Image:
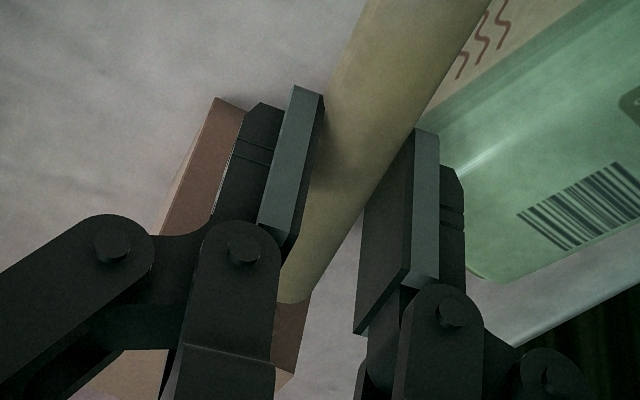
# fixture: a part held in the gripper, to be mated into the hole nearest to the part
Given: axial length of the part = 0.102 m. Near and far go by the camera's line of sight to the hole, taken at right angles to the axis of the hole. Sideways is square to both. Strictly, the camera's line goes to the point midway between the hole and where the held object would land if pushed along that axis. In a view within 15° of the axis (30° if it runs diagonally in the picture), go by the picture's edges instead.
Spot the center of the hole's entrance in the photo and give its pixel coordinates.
(248, 311)
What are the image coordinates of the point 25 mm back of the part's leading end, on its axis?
(308, 221)
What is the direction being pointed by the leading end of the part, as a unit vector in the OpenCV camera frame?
[-0.32, 0.60, 0.73]
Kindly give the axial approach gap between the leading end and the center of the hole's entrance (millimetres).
18 mm
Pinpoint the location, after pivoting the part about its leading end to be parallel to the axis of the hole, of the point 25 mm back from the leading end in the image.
(320, 227)
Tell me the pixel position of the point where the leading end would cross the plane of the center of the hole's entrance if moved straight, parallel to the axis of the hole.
(250, 312)
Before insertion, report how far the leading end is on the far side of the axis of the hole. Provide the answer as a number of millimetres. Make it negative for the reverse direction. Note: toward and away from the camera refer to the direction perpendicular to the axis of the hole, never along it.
0
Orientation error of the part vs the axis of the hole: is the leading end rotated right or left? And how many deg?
right, 6.6 degrees
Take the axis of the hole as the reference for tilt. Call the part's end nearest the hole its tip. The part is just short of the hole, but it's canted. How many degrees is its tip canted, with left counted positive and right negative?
-6.6°
